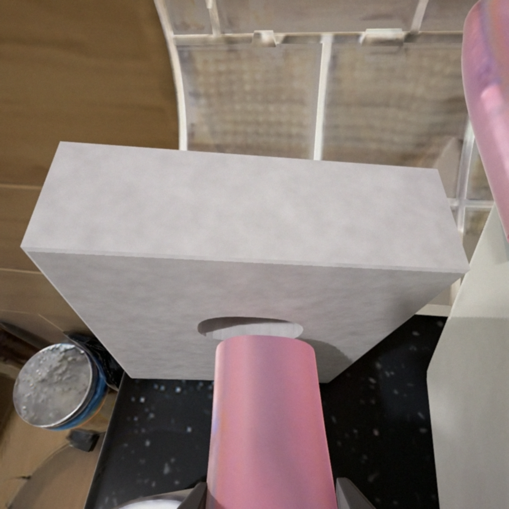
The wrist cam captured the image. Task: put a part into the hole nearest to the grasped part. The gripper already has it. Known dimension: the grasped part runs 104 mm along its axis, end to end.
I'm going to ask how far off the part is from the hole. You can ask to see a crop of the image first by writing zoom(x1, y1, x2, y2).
zoom(90, 219, 380, 509)
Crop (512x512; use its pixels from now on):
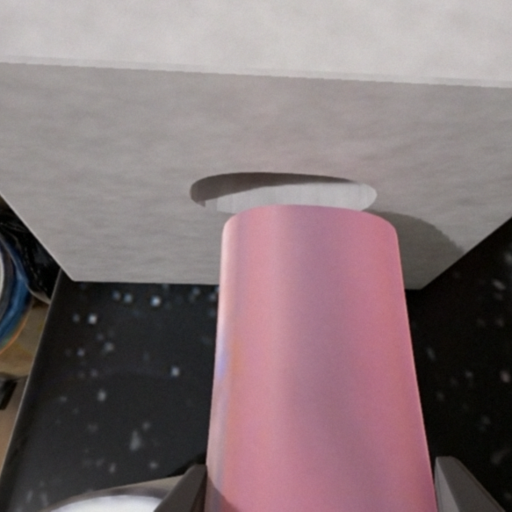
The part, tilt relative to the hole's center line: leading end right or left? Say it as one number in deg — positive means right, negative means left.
-1
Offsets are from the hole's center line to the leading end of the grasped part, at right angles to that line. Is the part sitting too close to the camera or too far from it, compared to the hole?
Too close
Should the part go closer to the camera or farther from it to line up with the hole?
Farther
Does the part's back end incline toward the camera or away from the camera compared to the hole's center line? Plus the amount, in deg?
toward, 17°
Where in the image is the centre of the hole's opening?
(283, 196)
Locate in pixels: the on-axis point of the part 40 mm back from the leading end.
(317, 466)
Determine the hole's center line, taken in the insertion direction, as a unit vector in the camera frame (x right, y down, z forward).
[0.00, -0.86, 0.51]
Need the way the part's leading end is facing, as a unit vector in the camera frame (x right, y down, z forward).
[-0.01, -0.67, 0.74]
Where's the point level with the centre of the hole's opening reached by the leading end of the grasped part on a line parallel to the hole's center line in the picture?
(308, 189)
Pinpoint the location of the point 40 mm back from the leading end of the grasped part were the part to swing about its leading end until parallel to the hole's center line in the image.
(312, 477)
